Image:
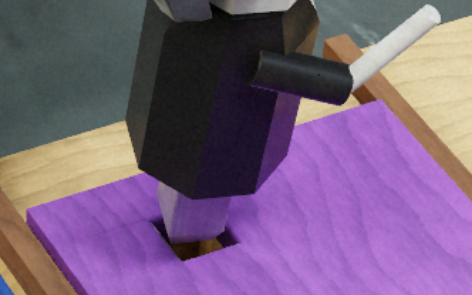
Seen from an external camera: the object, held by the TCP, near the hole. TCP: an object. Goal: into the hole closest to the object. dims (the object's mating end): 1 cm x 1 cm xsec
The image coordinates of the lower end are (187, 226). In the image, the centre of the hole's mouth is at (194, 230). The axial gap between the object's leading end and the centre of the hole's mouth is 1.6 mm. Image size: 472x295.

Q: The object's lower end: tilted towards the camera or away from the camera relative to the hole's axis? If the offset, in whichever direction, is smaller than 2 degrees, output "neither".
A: Away
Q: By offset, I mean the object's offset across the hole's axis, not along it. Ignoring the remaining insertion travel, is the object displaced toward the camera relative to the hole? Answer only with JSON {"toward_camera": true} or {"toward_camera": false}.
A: {"toward_camera": true}
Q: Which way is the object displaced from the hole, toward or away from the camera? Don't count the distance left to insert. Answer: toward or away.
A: toward
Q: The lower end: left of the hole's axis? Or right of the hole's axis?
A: Left
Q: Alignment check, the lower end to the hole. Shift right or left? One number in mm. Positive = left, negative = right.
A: -1.4
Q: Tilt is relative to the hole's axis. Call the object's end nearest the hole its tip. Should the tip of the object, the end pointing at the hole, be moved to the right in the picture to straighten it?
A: Yes
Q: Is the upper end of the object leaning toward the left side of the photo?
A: No
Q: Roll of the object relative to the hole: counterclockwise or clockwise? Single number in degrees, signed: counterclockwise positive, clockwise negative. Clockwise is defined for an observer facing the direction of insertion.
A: -14
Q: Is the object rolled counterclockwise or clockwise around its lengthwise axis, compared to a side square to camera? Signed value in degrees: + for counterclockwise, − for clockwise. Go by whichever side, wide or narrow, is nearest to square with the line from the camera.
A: 22
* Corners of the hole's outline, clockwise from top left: (150, 219), (208, 201), (239, 240), (180, 259)
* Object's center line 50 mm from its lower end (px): (227, 36)
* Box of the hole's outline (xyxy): [150, 201, 239, 259]
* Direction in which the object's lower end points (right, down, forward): [-0.11, 0.63, 0.77]
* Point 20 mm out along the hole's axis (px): (199, 142)
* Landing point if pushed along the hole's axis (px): (186, 233)
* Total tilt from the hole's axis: 11 degrees
